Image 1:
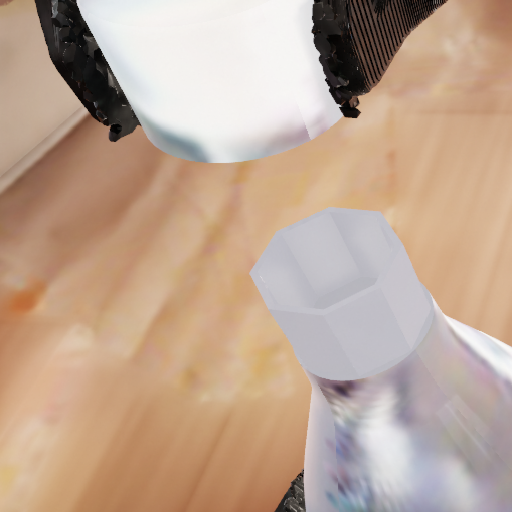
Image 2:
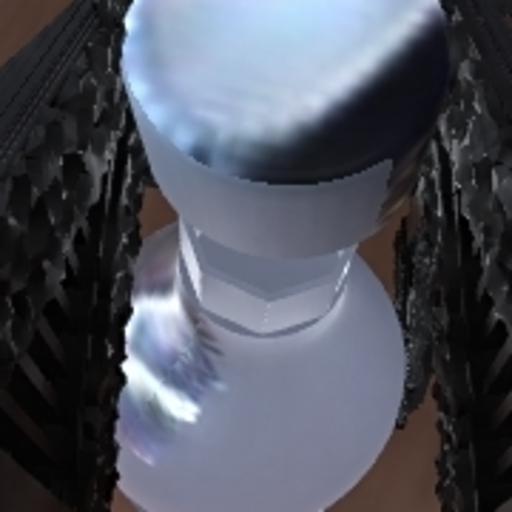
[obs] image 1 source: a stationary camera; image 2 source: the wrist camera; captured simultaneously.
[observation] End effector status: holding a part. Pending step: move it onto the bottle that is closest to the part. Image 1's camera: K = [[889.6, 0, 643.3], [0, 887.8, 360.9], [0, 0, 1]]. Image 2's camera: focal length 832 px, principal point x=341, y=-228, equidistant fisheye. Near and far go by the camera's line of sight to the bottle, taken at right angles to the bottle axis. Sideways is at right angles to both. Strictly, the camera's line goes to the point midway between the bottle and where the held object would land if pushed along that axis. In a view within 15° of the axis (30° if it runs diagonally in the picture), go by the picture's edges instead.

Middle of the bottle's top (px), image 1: x=327, y=258
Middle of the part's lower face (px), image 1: x=253, y=102
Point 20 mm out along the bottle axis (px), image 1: x=286, y=180
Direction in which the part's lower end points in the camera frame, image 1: [0.02, 0.64, 0.77]
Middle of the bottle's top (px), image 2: x=270, y=214
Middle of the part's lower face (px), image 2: x=284, y=130
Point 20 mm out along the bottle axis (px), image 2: x=278, y=158
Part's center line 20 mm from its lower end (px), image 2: x=284, y=43
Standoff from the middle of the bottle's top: 34.0 mm
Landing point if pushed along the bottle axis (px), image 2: x=270, y=232
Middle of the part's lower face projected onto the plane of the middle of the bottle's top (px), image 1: x=328, y=246
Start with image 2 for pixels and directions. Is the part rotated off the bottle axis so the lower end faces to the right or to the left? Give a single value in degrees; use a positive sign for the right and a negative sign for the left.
+4
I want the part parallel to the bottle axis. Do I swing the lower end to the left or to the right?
Left
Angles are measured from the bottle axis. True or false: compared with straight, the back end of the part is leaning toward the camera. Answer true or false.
true
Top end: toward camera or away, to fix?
away
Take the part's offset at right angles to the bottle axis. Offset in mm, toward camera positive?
3.2 mm
